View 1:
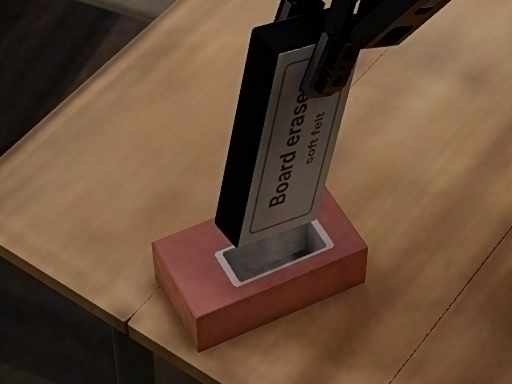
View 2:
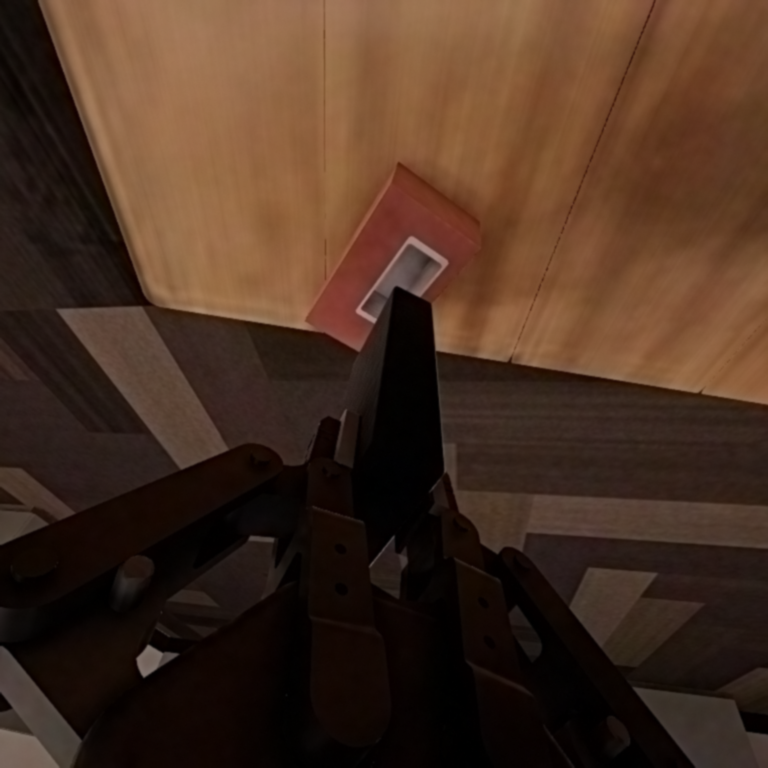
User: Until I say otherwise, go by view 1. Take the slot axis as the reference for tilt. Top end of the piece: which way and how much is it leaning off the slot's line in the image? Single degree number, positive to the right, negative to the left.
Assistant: 10°
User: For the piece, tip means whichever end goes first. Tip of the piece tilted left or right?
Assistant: Left
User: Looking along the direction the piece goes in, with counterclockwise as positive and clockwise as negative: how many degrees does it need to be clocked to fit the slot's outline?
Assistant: -7°
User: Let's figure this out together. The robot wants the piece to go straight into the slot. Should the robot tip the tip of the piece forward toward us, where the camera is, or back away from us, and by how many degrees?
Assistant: Back away from us, 9 degrees.
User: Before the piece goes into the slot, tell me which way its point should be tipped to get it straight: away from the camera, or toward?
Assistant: Away
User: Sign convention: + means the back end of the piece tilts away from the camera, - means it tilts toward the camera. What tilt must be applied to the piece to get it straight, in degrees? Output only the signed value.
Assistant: -9
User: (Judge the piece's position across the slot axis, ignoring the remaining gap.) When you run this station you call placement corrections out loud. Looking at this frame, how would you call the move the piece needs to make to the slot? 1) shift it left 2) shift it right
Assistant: 2
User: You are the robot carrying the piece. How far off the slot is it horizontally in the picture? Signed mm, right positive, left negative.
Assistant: -5 mm
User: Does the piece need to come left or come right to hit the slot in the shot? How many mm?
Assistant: Right, 5 mm
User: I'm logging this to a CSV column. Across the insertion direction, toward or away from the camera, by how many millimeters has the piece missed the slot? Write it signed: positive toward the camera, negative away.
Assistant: 8
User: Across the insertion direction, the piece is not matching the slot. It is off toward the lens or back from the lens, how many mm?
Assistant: Toward the lens, 8 mm.
